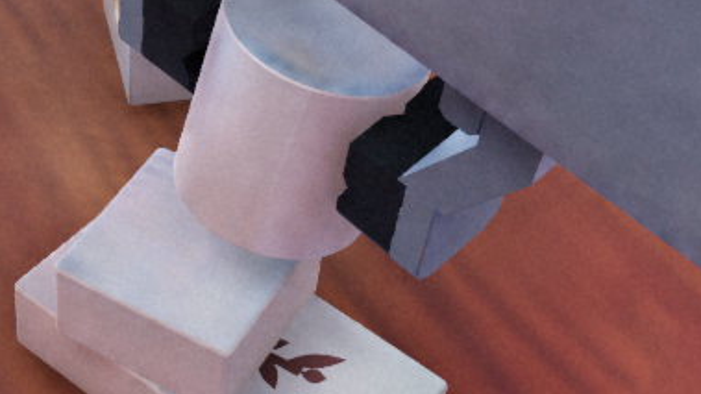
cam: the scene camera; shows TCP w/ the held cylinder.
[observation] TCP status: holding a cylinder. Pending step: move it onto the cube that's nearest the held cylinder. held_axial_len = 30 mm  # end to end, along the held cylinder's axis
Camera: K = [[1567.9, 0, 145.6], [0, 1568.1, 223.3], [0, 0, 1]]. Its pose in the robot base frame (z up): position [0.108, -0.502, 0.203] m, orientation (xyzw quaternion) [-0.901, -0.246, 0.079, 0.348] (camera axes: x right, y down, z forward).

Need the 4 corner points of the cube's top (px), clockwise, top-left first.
(160, 142), (330, 222), (229, 357), (50, 266)
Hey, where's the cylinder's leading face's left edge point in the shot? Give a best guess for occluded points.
(173, 165)
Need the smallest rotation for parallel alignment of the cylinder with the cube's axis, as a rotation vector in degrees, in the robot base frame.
[9, -7, 0]
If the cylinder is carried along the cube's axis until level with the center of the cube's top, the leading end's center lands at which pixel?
(266, 225)
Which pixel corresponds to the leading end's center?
(270, 188)
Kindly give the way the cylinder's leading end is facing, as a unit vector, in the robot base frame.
[-0.12, -0.15, -0.98]
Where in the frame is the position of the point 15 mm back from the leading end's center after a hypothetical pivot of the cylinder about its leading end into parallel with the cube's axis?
(280, 113)
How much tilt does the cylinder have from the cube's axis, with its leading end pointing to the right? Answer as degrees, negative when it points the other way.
-10
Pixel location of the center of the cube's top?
(192, 243)
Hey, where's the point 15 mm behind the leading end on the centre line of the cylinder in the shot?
(299, 109)
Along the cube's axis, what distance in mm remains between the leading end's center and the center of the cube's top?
8.0 mm
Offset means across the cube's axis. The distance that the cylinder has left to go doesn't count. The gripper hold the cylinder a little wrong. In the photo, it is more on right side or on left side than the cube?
Right side
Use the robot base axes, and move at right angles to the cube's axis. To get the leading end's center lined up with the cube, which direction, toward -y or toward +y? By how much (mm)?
-y, 8.8 mm
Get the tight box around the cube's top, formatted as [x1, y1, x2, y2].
[50, 142, 330, 357]
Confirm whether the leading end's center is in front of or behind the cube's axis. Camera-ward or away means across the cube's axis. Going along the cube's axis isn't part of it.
behind
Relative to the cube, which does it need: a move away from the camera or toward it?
toward
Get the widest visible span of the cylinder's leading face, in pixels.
201 px
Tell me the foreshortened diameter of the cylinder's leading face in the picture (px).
130 px
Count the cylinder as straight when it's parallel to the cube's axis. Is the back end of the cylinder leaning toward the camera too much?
No
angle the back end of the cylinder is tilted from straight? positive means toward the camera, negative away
-5°
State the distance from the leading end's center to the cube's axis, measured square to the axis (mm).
11.6 mm
